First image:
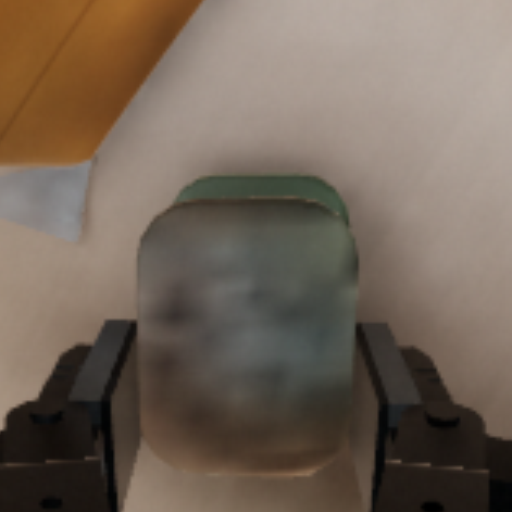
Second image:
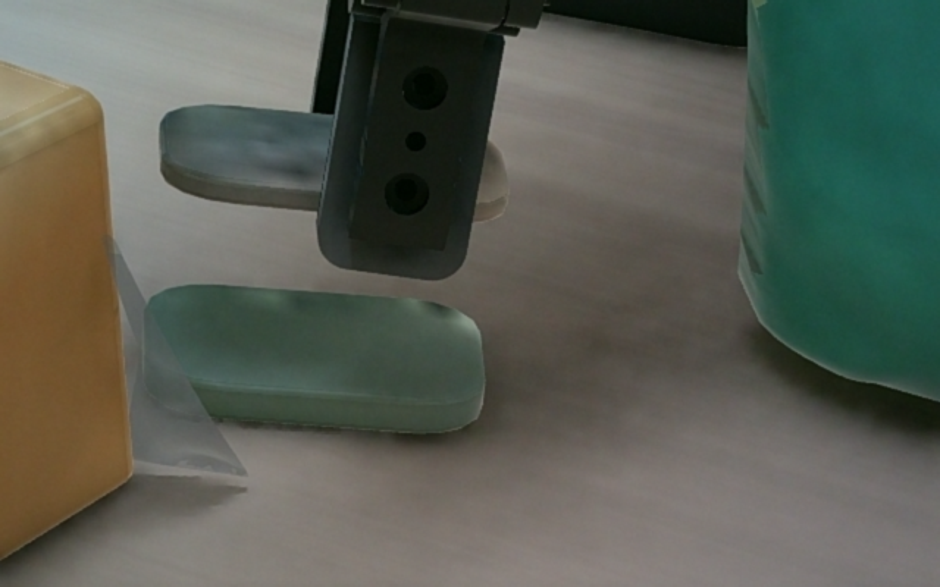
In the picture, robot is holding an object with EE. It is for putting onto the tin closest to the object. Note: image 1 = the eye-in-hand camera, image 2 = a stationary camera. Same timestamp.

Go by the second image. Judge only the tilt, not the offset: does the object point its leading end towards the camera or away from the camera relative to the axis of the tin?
Towards
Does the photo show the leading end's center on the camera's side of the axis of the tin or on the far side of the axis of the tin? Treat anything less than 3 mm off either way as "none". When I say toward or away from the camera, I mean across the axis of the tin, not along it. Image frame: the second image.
none
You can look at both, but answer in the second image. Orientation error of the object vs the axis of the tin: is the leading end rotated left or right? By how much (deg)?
Left, 1°
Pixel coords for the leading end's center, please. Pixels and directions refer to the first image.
(245, 340)
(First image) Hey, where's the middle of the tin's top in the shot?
(256, 298)
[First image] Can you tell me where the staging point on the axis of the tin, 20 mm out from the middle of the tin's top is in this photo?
(249, 326)
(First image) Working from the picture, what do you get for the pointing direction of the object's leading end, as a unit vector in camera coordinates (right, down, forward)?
[0.02, -0.23, 0.97]
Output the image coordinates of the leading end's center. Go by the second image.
(332, 175)
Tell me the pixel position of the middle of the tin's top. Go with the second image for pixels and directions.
(314, 339)
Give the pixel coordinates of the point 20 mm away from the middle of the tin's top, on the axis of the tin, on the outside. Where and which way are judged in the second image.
(326, 220)
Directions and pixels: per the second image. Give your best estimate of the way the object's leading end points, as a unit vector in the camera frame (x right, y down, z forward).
[-0.12, 0.94, 0.33]
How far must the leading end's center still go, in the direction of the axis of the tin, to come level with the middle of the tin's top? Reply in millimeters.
27.6 mm
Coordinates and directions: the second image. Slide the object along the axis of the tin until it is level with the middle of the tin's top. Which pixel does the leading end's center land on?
(315, 339)
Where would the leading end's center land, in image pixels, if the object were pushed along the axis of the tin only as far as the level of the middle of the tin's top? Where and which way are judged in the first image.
(254, 298)
